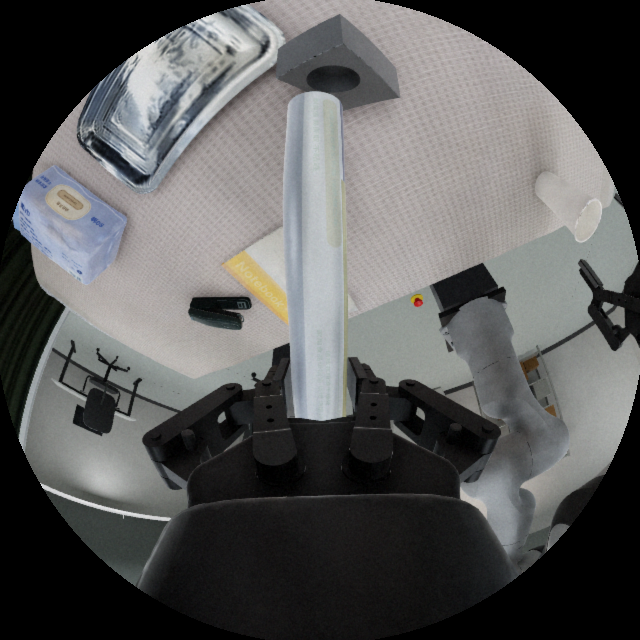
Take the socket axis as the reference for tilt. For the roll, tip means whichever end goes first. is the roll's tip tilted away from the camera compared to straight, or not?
yes

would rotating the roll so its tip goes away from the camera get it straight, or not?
no

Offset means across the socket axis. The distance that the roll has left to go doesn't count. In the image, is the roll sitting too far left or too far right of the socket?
Left
